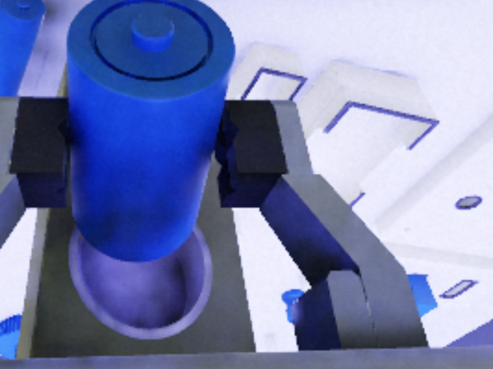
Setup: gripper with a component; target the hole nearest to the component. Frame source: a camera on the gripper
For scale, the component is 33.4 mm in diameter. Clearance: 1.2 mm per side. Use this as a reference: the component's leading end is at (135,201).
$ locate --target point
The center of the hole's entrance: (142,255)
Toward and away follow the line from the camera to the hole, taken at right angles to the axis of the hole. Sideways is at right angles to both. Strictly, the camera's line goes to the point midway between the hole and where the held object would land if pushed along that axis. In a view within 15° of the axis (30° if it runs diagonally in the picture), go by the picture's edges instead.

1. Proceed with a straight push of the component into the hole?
Not yet. Tilt the component's tail end 11.4 degrees right and 5.6 degrees away from the camera, pivoting on its leading end. Shift the component 8.4 mm right and 5.0 mm towards the camera. Then guide it straight in.
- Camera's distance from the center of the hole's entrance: 15.5 cm
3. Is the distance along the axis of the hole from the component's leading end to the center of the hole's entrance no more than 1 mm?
No
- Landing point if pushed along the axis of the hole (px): (124,224)
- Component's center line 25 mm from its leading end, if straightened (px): (164,144)
